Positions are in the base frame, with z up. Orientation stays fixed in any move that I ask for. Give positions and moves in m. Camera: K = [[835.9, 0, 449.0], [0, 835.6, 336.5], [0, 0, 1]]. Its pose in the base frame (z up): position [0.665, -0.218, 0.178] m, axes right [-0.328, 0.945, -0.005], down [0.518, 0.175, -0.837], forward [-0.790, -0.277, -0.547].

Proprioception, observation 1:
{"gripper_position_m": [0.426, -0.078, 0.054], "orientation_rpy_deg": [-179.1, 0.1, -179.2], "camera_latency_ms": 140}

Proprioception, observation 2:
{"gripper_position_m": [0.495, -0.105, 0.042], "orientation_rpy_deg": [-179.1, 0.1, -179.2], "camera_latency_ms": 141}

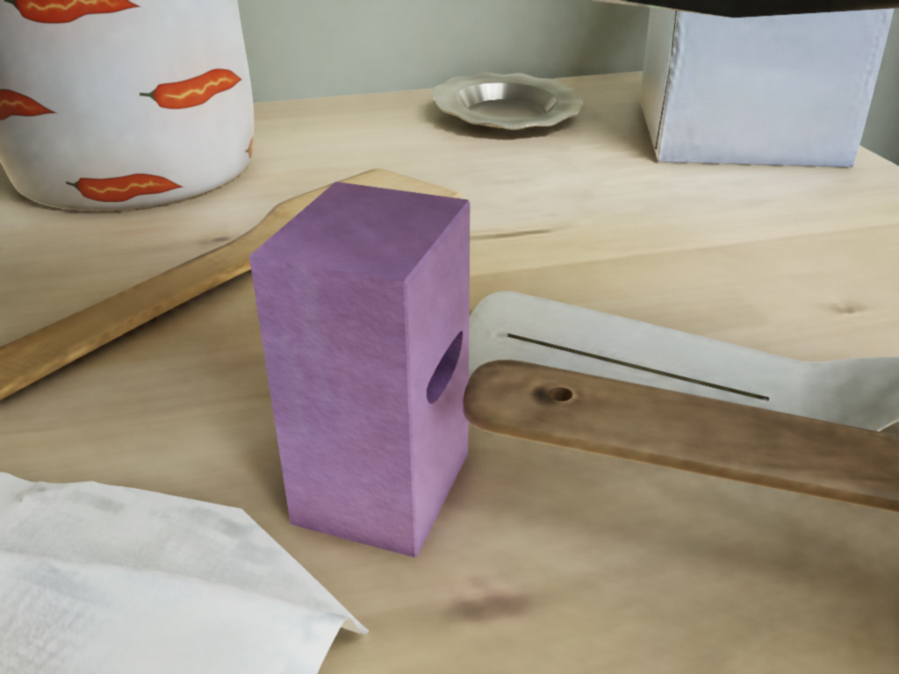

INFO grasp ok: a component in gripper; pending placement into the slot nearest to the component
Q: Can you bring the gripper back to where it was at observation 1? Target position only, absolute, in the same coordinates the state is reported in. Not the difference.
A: [0.426, -0.078, 0.054]
